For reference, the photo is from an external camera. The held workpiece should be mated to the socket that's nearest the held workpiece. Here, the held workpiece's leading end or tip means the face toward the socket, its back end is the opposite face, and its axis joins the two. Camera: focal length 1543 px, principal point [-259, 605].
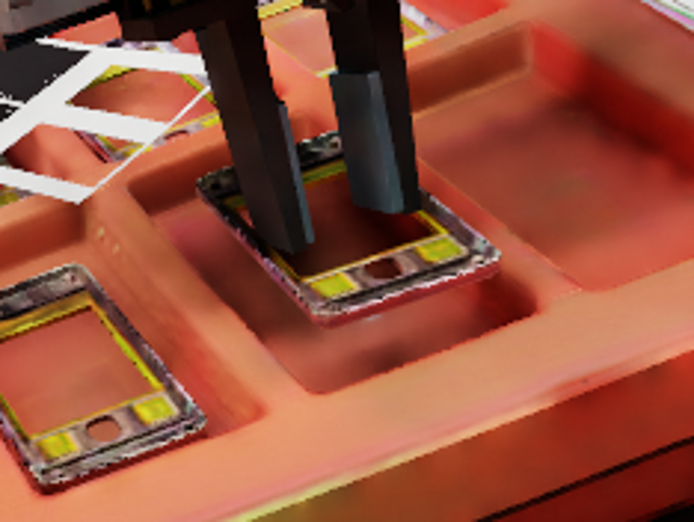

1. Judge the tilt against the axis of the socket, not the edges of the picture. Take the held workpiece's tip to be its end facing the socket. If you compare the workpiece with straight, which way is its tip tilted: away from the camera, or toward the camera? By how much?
Toward the camera, 4 degrees
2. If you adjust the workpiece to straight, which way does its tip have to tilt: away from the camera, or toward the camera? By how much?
Away from the camera, 4 degrees
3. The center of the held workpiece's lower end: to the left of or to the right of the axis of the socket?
Right
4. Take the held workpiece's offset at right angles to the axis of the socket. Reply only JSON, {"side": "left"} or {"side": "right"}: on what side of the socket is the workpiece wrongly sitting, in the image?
{"side": "right"}
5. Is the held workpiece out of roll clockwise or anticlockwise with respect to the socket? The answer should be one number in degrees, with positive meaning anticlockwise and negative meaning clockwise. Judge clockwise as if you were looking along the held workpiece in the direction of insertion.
-5
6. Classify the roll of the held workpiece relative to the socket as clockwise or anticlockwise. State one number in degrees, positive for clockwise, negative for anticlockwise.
5
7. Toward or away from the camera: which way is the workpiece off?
Toward the camera
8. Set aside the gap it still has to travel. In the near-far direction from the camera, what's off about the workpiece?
It's too near the camera.
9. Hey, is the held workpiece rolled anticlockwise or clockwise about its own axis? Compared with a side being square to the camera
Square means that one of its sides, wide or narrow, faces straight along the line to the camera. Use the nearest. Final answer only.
Anticlockwise
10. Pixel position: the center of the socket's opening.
[311, 237]
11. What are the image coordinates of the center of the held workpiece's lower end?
[336, 229]
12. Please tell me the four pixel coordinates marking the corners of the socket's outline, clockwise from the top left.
[117, 183], [306, 111], [551, 305], [317, 394]
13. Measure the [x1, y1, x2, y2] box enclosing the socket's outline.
[117, 111, 551, 394]
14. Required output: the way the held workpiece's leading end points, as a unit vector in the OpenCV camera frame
[0.30, 0.74, 0.60]
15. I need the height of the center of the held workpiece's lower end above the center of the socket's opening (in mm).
6.0 mm
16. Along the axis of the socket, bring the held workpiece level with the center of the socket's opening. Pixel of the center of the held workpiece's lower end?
[336, 247]
